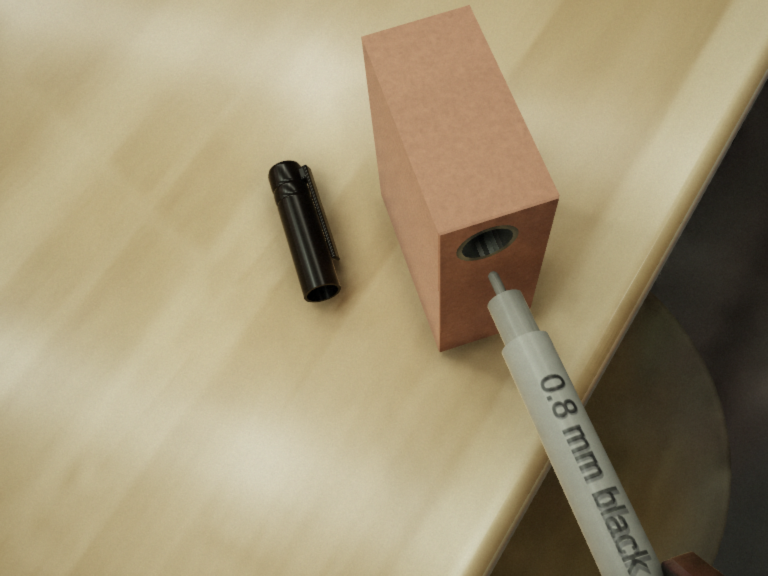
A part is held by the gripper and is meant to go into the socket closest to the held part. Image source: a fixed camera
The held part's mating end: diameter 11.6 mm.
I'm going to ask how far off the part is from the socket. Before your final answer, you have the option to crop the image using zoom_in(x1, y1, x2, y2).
zoom_in(340, 200, 590, 450)
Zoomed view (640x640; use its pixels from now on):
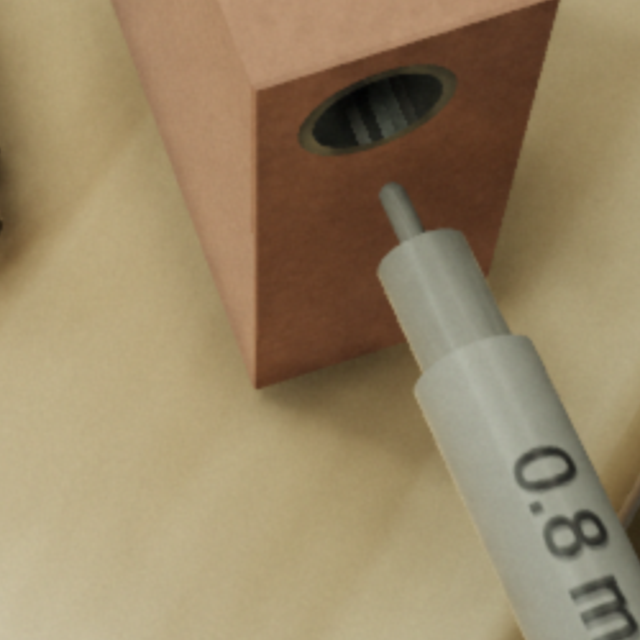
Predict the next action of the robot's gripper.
Swing the part's back end 2.3° to the left and 5.1° away from the viewer, pivoting on its leading end. Shift the part 1.7 mm to the right and 9.6 mm toward the viewer. Then slide it straight in.
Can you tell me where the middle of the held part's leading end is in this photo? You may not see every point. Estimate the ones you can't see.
(387, 184)
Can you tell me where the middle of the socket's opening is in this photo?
(377, 111)
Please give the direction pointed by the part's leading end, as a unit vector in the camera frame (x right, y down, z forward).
[-0.32, -0.82, 0.49]
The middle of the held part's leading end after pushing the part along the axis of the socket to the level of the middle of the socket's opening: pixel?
(376, 156)
